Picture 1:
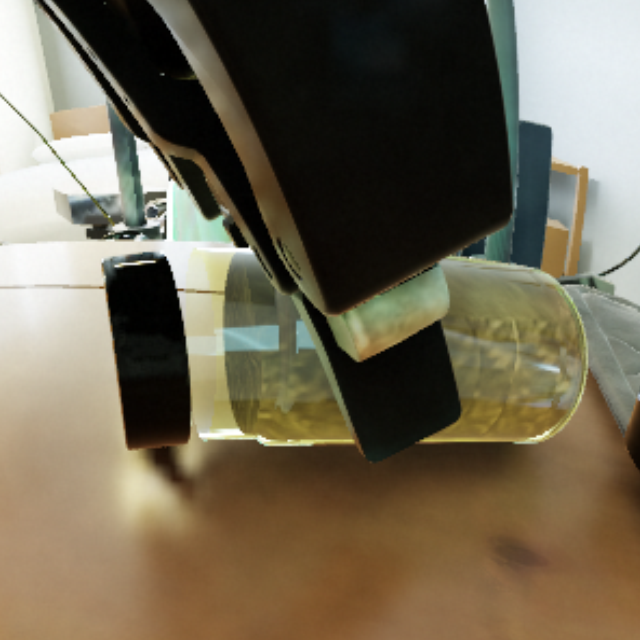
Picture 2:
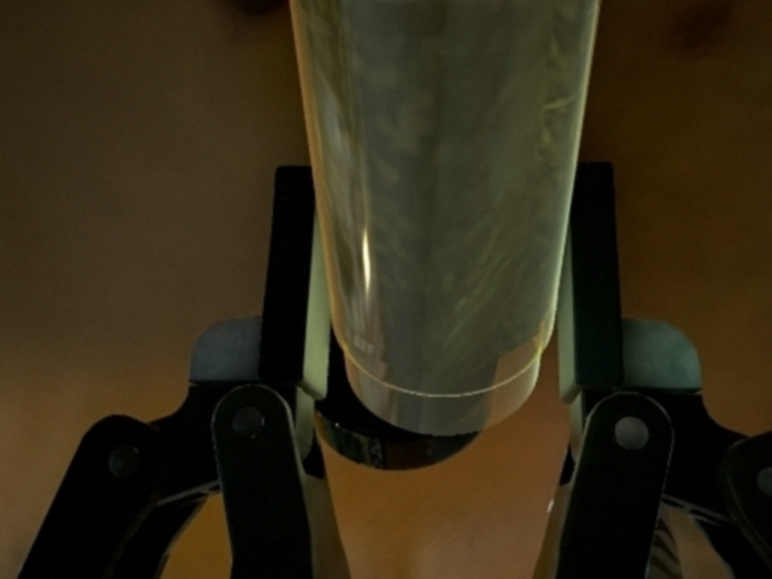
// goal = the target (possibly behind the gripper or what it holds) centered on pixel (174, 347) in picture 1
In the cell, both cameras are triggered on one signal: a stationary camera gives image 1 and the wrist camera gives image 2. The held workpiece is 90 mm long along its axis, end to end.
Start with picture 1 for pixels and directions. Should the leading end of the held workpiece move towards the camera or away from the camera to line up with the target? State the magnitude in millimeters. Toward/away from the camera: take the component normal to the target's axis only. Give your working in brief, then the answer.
Picture 1: leading end at [198, 343], target at [174, 347]
Picture 2: leading end at [441, 356], target at [396, 350]
Let g be the gap along the axis, d the offset away from picture 1's camera, and s the offset downward in picture 1
s ≈ -0.2 mm
In picture 1 it looks 5.0 mm out along the axis: 0.99 g - 0.11 d = 5.0
In picture 2 it looks 9.1 mm across the axis (right is positive): -0.84 d + 0.55 s = 9.1
Solving: g = 3.8 mm, d = -11.0 mm
=> away, 11.0 mm
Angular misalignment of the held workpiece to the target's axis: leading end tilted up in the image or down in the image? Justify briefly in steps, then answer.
Leading end at [198, 343]
50 mm back along its center line: [413, 346]
If it were straight, that would be at [412, 329]
The difference has a component of 17.0 px down in the image
At about 4.48 px/mm, that's 17.0 / 4.48 = 3.8 mm
Its tail end leans asin(3.8 / 50) = 4° that way, so its leading end points up in the image
=> up
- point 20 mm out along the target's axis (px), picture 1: [260, 339]
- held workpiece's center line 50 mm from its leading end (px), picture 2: [442, 149]
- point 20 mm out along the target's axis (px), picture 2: [388, 286]
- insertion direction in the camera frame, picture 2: [0.08, 0.68, 0.72]
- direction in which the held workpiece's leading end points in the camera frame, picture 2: [0.05, 0.73, 0.68]
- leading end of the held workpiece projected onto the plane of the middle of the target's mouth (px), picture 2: [442, 367]
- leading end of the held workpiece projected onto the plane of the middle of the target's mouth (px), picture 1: [180, 345]
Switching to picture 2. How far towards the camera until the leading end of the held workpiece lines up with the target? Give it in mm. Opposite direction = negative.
-5.8
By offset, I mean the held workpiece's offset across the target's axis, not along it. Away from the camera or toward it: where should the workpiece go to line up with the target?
Away from it
